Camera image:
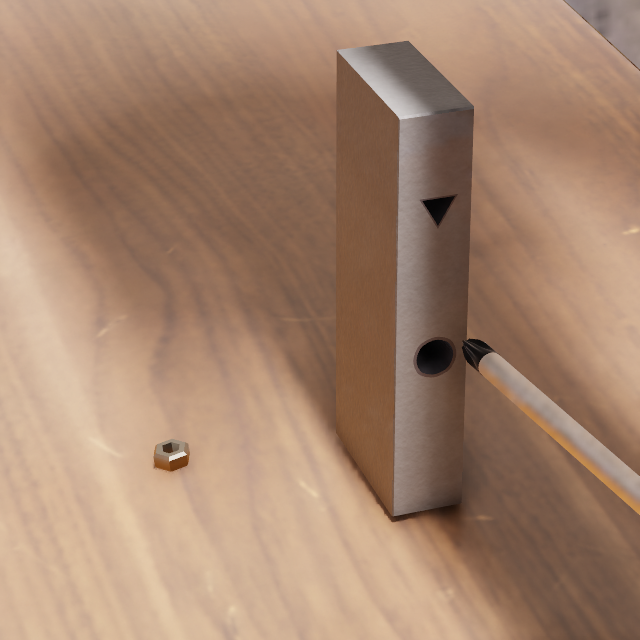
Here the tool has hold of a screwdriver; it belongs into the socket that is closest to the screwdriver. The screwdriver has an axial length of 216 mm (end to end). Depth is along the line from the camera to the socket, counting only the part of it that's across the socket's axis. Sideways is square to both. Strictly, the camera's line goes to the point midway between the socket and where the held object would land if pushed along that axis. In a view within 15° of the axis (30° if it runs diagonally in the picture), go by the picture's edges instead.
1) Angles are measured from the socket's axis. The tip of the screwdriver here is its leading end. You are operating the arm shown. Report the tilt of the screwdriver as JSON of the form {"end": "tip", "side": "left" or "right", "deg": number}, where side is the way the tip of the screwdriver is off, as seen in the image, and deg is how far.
{"end": "tip", "side": "left", "deg": 6}
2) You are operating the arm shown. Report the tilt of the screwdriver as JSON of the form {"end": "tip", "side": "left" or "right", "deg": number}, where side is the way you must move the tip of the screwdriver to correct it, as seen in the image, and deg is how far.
{"end": "tip", "side": "right", "deg": 6}
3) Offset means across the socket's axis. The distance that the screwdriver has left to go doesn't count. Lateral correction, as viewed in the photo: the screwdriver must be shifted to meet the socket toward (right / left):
Left
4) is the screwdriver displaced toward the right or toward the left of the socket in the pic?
toward the right
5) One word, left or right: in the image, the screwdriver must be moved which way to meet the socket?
left
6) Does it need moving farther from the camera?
Yes.
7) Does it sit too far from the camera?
No.
